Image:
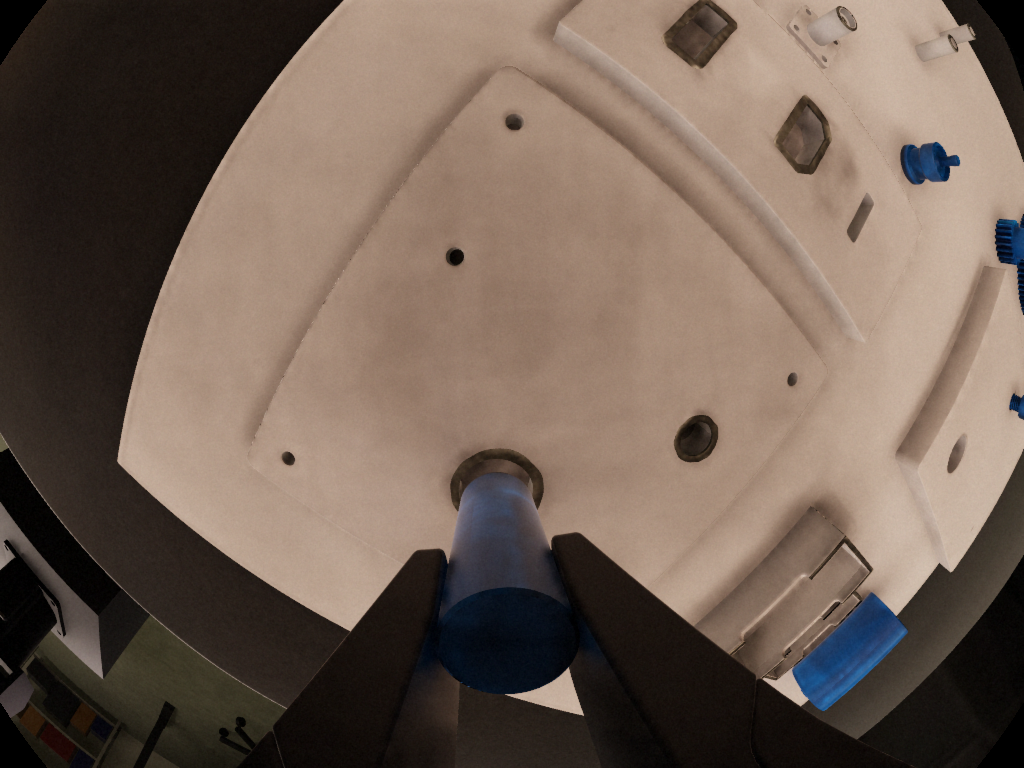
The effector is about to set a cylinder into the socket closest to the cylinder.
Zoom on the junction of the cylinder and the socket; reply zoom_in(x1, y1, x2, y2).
zoom_in(290, 330, 720, 760)
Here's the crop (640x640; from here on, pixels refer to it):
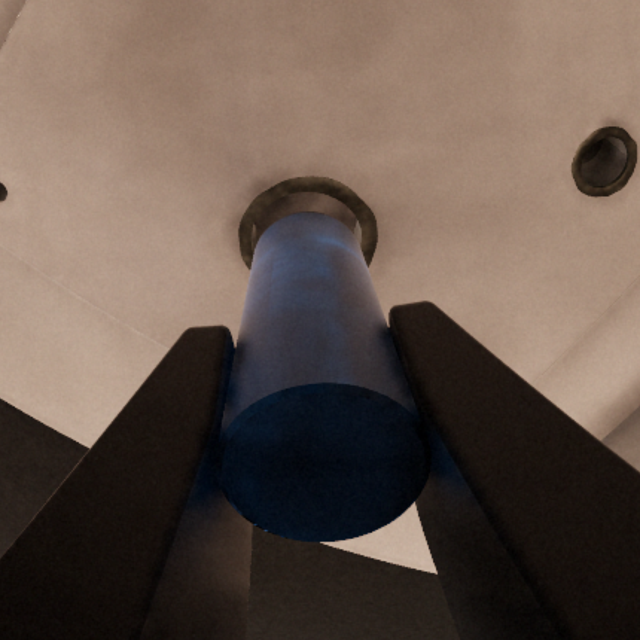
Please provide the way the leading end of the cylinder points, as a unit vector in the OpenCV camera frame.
[-0.06, -0.04, 1.00]
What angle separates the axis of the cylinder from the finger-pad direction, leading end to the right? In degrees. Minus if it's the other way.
0.0
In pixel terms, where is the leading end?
(308, 262)
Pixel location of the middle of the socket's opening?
(306, 241)
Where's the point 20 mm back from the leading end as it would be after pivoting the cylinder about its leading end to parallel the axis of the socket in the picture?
(312, 352)
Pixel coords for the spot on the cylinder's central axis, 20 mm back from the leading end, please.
(312, 318)
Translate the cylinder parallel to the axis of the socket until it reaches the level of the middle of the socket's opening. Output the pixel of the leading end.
(307, 241)
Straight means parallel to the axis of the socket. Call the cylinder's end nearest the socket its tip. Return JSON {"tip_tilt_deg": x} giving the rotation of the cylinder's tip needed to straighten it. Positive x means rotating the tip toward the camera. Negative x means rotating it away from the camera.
{"tip_tilt_deg": 13.6}
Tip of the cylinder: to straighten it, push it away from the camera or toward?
Toward
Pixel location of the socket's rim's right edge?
(362, 238)
